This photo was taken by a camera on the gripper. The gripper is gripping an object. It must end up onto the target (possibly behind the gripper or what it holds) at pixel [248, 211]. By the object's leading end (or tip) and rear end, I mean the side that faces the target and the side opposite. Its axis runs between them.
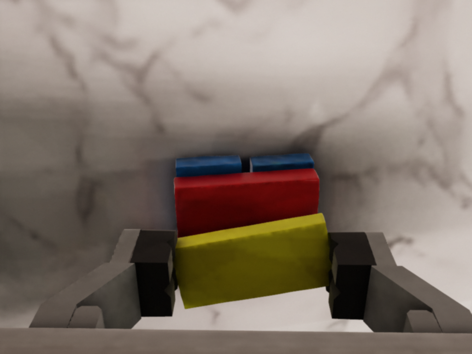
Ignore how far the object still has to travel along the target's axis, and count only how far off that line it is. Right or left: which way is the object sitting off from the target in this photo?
left

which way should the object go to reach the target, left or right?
right

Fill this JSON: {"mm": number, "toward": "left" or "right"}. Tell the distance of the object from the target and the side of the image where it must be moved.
{"mm": 1.8, "toward": "right"}

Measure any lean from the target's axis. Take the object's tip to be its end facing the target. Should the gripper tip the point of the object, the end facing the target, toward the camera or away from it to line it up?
Toward the camera

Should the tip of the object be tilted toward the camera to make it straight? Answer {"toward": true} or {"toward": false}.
{"toward": true}

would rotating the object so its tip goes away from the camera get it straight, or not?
no

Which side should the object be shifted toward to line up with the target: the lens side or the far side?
the lens side

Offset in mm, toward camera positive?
-7.2 mm

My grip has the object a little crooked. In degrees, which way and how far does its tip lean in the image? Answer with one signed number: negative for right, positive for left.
-5.7°

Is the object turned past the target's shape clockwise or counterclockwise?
counterclockwise

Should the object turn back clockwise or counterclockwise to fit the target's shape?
clockwise

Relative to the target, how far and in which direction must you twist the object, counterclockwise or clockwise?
Twist it 10.0° clockwise.

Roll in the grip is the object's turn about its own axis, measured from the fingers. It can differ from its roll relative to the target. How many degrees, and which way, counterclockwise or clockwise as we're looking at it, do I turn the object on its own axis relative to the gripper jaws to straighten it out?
11.4 degrees clockwise
